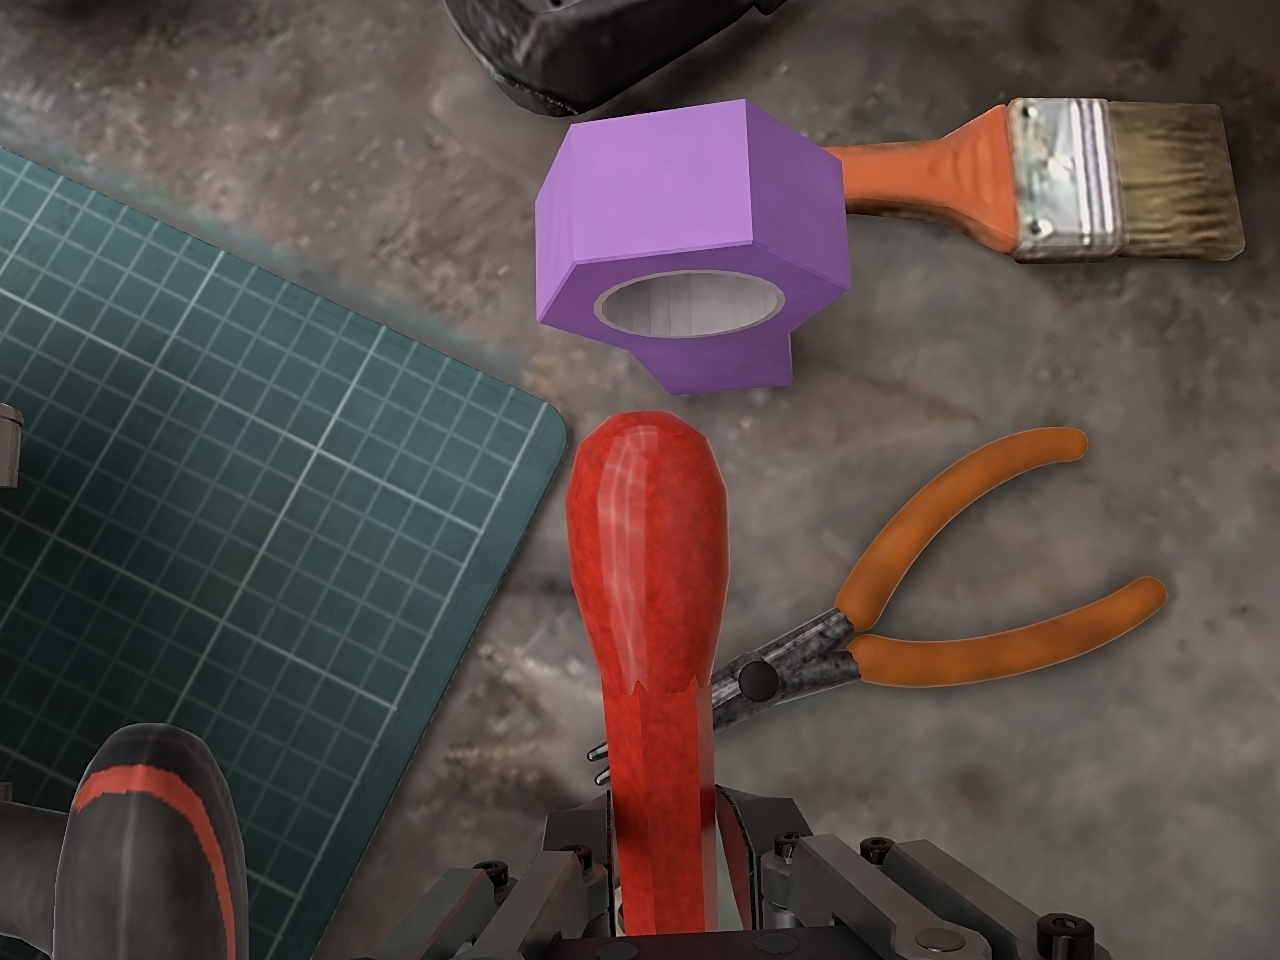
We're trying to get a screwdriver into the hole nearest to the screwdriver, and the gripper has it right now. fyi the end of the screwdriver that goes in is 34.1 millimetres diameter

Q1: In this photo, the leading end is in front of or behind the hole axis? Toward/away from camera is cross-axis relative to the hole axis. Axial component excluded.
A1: In front

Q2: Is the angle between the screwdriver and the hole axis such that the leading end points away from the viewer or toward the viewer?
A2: Toward

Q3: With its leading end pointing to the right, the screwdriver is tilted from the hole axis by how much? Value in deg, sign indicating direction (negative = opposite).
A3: -1

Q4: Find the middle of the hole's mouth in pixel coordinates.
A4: x=688, y=307

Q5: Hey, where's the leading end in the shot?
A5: x=640, y=415

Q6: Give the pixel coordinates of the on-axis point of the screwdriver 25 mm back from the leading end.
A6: x=648, y=531

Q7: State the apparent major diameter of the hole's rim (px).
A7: 176

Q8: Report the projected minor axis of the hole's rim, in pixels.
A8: 62

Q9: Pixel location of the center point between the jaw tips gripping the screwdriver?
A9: x=662, y=798

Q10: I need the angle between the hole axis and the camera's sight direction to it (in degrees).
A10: 70

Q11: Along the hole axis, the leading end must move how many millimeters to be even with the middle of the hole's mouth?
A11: 26 mm

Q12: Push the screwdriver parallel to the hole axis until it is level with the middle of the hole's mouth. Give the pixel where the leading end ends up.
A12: x=637, y=302

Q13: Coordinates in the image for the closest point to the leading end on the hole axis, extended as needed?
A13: x=693, y=418

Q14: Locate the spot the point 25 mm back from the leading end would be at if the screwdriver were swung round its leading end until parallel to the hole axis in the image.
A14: x=644, y=530
